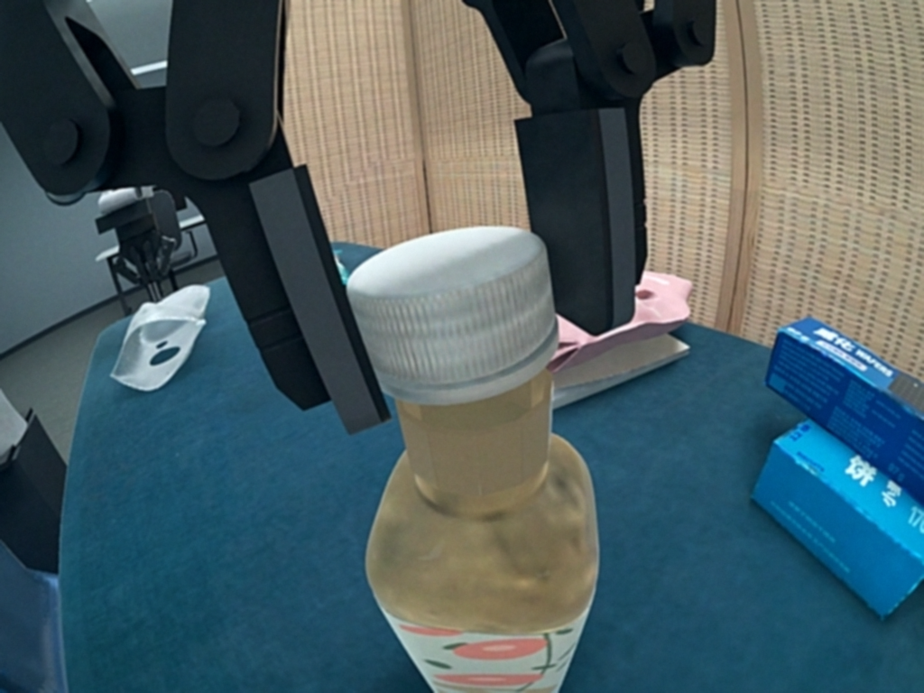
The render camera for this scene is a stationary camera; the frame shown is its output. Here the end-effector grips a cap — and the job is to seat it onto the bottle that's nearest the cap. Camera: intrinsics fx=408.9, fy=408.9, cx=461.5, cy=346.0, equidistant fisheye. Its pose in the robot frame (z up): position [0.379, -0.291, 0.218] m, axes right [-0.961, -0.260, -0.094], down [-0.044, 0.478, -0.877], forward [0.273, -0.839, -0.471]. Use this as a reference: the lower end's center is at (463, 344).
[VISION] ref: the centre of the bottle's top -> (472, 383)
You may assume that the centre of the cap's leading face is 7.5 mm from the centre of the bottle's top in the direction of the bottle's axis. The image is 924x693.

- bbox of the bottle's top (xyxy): [392, 345, 552, 435]
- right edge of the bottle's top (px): (552, 374)
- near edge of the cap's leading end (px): (468, 403)
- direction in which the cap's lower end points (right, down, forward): [0.19, 0.85, 0.50]
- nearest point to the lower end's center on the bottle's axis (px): (469, 350)
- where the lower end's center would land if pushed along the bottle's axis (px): (466, 376)
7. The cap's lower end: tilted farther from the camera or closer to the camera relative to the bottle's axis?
farther
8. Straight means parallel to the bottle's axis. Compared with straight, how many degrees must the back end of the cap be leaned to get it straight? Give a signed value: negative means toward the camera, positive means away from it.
+2°
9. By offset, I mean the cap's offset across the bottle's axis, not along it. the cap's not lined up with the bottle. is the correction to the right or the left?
to the right
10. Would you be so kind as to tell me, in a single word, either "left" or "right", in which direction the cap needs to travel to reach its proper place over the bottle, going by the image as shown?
right
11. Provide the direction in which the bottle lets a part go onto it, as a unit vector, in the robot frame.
[0.00, 0.00, -1.00]
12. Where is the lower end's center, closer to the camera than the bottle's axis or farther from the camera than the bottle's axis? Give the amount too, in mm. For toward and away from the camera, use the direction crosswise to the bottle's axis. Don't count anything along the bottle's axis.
farther, 2.9 mm
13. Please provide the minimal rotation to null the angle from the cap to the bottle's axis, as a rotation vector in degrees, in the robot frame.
[4, -5, 0]
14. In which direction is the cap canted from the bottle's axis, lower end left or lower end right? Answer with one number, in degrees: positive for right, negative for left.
+6
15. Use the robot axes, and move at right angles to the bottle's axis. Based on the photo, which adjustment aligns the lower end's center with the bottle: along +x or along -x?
-x
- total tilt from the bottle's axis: 6°
